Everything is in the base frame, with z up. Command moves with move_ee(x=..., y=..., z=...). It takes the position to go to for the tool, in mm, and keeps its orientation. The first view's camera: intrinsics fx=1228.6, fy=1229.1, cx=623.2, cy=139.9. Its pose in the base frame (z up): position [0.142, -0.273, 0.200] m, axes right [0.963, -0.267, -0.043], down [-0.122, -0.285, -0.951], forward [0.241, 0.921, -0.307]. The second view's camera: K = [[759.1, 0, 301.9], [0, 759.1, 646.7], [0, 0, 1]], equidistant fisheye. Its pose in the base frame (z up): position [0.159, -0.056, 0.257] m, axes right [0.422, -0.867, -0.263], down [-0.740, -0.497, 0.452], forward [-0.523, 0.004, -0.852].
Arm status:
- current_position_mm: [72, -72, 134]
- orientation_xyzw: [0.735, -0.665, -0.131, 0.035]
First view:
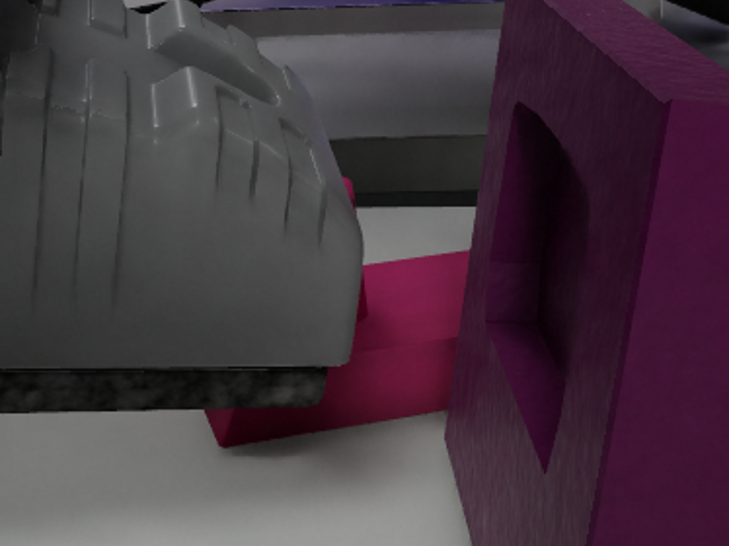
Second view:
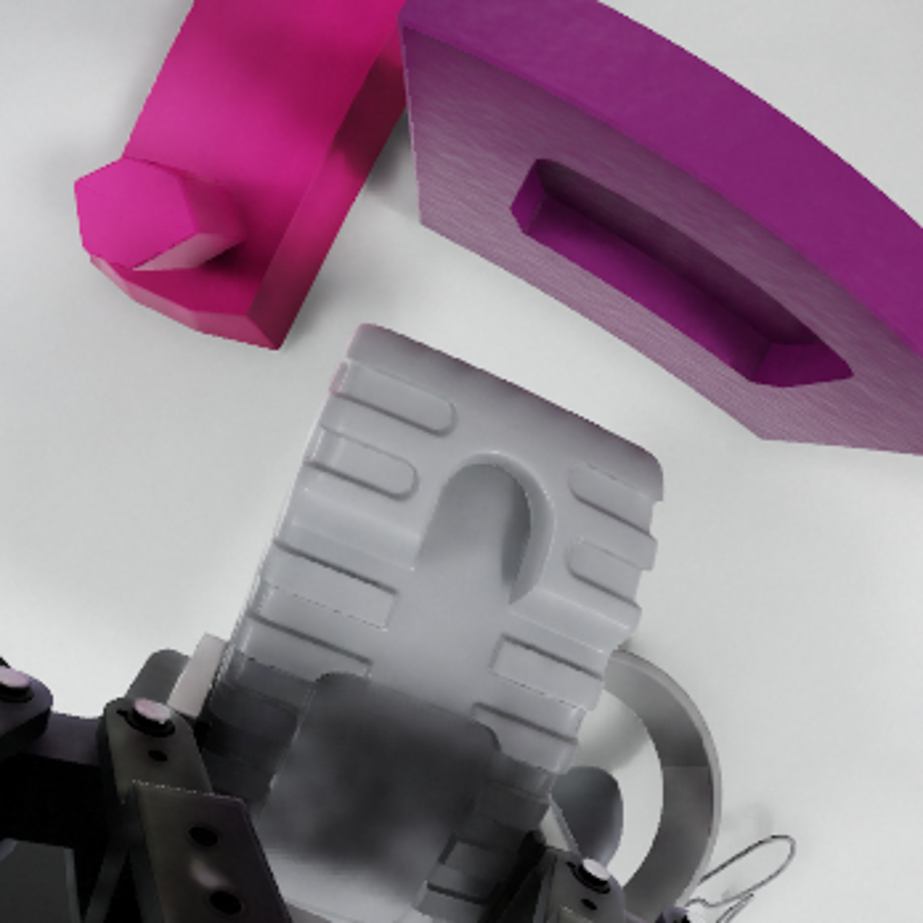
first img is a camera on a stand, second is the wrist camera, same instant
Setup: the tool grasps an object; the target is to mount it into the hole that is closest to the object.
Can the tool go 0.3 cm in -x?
move_ee(x=69, y=-72, z=134)
